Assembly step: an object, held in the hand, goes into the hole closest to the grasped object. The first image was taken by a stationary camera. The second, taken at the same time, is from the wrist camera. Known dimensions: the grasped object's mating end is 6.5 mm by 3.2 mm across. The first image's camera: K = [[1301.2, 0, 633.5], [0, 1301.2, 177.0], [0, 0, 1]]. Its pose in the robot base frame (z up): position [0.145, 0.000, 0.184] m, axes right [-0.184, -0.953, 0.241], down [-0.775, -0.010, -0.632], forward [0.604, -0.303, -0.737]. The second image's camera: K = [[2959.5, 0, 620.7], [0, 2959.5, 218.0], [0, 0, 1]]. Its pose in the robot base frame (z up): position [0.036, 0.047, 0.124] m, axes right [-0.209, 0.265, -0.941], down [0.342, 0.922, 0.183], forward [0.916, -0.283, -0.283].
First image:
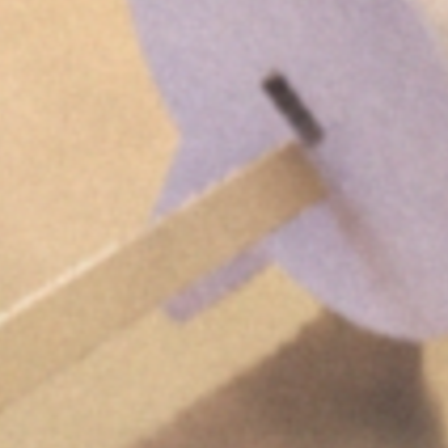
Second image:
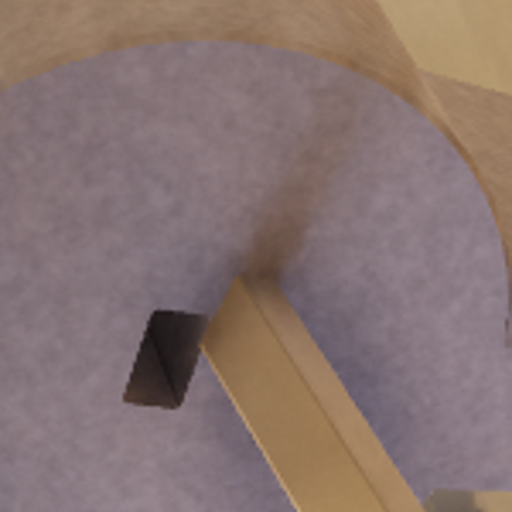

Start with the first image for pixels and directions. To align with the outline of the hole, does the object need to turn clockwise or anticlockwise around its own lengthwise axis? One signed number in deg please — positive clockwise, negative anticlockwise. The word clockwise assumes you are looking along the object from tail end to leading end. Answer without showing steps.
-10
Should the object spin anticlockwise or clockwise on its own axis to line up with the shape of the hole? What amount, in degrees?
Anticlockwise, 10°
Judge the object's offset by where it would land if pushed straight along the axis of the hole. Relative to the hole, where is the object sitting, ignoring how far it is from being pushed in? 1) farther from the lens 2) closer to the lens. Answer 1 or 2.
1
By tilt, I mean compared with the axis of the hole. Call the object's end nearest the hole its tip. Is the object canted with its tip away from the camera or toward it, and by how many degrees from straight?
Tip toward the camera, 6°
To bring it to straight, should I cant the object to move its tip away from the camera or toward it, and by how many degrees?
Tip away from the camera, 6°
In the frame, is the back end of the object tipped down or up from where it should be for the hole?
down
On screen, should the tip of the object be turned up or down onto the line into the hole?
down
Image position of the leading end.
(306, 167)
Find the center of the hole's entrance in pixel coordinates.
(293, 109)
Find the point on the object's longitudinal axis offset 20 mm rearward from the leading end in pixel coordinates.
(103, 303)
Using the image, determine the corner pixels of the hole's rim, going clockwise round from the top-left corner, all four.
(274, 64), (326, 135), (311, 153), (260, 84)
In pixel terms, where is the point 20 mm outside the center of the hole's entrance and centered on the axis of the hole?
(82, 228)
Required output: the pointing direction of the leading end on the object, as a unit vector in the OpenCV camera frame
[0.66, -0.53, 0.53]
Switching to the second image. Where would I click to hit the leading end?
(238, 315)
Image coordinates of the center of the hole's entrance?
(166, 359)
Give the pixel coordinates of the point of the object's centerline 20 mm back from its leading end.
(353, 490)
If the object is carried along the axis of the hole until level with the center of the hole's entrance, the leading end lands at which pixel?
(236, 311)
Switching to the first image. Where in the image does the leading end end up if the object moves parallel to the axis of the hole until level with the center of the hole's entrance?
(311, 165)
